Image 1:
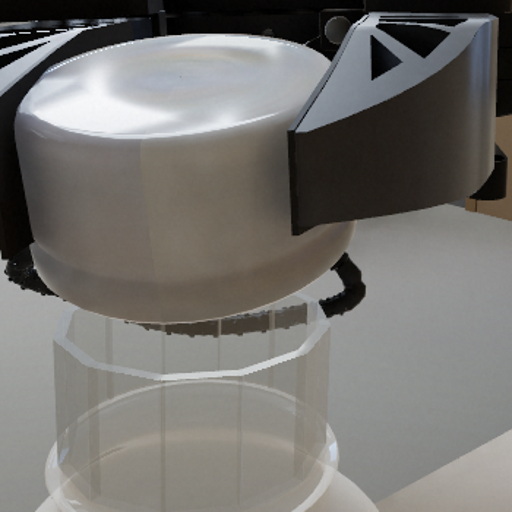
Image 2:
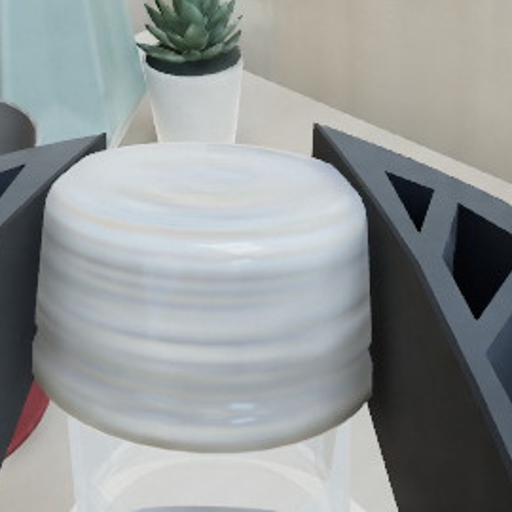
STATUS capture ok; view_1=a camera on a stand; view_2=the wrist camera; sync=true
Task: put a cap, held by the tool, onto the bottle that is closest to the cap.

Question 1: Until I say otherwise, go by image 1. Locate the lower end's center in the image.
(199, 226)
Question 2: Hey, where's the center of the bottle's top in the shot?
(196, 317)
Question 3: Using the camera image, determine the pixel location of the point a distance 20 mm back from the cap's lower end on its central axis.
(181, 82)
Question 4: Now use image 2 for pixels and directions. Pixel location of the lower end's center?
(202, 352)
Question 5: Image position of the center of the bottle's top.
(206, 419)
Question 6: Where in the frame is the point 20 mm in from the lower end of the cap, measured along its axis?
(205, 184)
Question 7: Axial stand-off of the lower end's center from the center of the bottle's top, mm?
12 mm
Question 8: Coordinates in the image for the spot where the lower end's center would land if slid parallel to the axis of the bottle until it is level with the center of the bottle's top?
(206, 432)
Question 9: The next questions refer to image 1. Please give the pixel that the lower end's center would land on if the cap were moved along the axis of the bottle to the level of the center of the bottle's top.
(199, 312)
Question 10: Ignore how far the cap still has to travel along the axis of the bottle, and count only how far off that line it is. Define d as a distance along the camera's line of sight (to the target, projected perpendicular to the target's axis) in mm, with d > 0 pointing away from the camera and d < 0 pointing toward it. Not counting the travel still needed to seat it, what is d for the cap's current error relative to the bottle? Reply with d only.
2
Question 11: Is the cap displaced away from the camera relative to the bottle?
Yes
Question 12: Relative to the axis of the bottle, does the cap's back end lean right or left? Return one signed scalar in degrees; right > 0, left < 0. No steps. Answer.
-6
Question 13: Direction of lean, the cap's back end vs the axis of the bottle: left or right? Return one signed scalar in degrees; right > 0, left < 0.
-6
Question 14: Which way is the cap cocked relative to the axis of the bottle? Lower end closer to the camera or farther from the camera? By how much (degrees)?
Farther, 15°
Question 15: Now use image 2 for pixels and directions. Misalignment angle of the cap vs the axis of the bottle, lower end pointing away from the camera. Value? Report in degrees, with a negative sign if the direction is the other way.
-16
